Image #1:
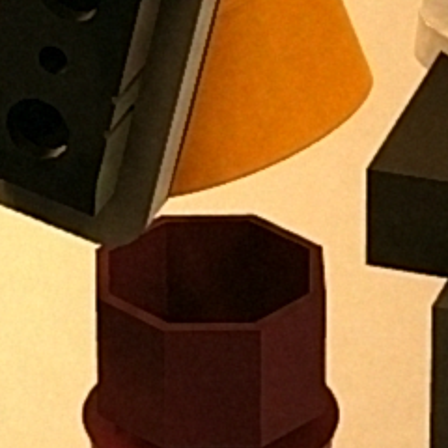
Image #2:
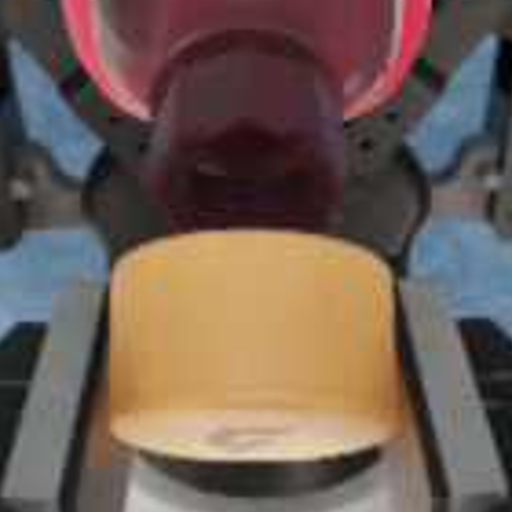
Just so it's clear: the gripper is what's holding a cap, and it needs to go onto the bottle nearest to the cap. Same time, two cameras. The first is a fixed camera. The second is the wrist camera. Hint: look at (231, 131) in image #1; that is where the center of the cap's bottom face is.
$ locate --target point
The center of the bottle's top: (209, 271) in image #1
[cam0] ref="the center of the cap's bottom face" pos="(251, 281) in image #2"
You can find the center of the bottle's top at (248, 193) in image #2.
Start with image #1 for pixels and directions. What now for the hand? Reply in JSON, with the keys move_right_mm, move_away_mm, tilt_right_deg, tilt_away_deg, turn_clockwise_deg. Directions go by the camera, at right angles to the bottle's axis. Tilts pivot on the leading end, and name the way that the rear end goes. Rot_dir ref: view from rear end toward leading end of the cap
{"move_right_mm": -2.2, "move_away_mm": 1.1, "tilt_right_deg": 20, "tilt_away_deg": -9, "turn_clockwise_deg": 0}
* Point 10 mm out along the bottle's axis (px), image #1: (209, 185)
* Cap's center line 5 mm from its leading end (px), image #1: (214, 87)
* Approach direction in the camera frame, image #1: [0.04, 0.87, 0.49]
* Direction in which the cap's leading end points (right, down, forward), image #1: [0.37, 0.88, 0.30]
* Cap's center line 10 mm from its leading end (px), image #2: (252, 367)
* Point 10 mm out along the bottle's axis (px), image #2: (249, 251)
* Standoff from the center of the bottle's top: 16.9 mm
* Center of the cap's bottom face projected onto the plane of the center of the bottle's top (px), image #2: (249, 179)
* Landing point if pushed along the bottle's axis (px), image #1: (231, 276)
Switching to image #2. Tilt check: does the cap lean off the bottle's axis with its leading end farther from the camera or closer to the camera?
Closer
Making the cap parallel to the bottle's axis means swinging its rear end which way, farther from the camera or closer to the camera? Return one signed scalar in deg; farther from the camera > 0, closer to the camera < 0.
-22
